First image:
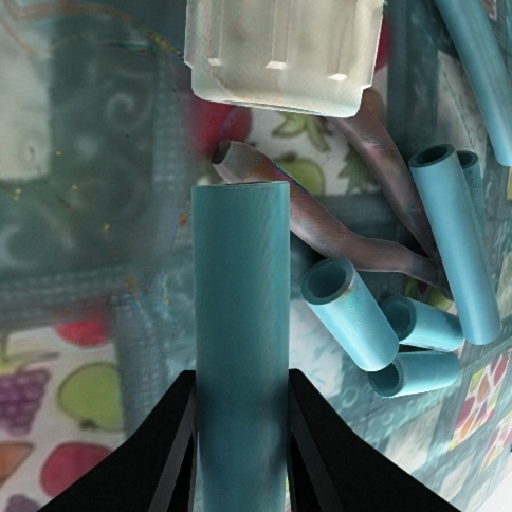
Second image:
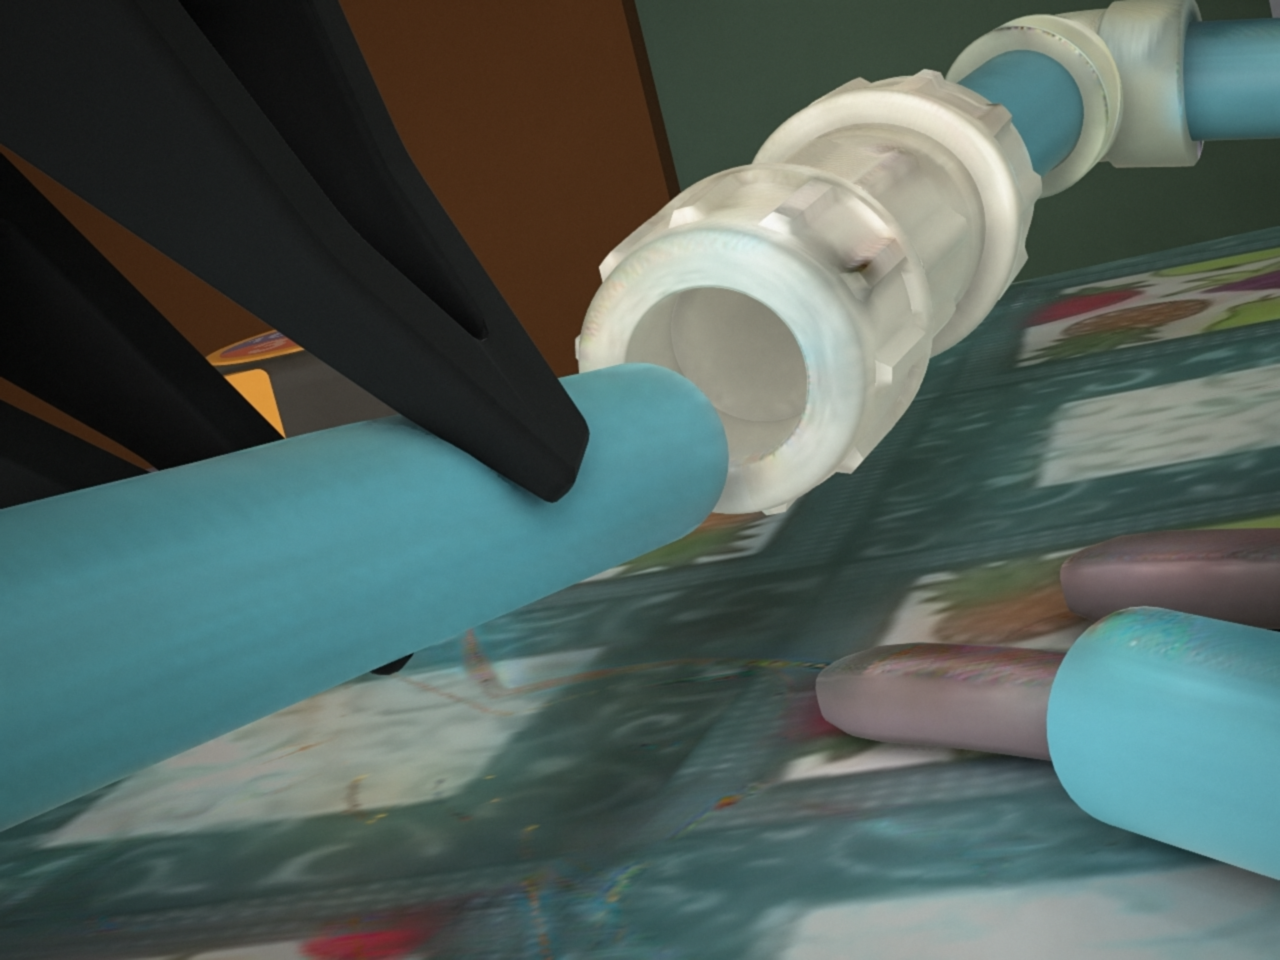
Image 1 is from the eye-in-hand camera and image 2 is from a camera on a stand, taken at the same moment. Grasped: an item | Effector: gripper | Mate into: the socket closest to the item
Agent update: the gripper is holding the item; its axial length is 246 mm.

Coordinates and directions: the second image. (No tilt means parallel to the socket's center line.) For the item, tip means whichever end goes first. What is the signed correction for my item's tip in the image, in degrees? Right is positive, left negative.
-1.5°
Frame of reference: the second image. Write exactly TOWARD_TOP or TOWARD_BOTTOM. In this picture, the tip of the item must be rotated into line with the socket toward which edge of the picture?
TOWARD_TOP
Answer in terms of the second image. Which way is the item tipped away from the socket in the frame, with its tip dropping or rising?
dropping
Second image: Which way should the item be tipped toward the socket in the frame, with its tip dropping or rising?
rising
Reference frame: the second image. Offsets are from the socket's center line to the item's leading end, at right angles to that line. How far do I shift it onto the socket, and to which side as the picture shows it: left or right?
3.2 mm to the right
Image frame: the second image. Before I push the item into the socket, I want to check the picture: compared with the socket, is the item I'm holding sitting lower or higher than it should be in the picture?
lower
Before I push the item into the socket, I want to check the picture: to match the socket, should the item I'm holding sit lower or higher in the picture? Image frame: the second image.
higher
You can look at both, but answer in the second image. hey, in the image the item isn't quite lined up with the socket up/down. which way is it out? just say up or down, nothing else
down
